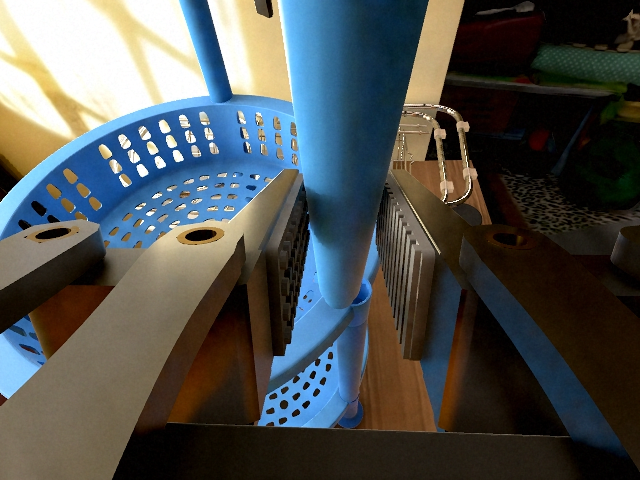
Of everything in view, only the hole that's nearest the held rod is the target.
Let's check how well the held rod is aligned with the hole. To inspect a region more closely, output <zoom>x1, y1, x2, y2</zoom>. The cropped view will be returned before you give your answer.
<zoom>260, 200, 410, 350</zoom>
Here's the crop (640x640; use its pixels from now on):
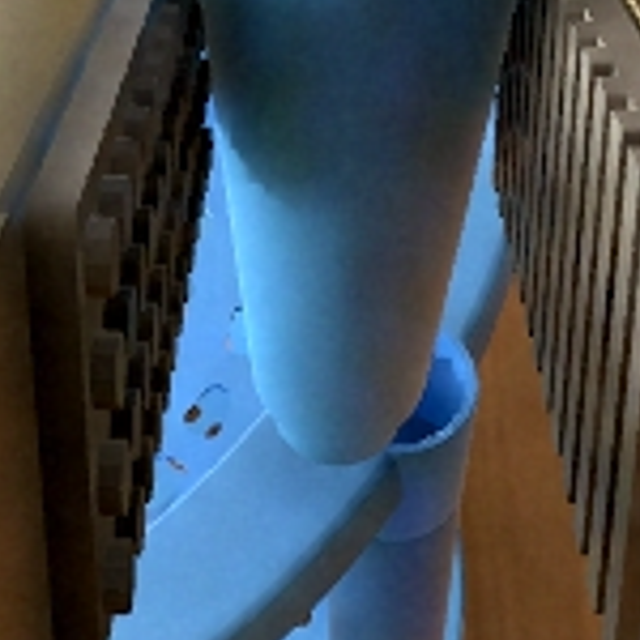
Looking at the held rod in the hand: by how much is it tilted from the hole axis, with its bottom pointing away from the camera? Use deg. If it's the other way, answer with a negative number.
13
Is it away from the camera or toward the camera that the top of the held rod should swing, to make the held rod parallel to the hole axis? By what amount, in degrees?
away, 13°
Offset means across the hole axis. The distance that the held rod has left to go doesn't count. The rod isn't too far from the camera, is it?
No, it isn't.
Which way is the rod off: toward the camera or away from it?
Toward the camera, 8.0 mm.
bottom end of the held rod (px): (337, 402)
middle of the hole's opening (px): (395, 380)
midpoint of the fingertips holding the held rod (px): (355, 46)
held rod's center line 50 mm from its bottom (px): (343, 270)
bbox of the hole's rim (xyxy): [324, 319, 465, 444]
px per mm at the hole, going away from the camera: 6.4
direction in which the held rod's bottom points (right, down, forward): [0.04, 0.41, 0.91]
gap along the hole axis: 7.9 mm
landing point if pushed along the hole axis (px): (338, 431)
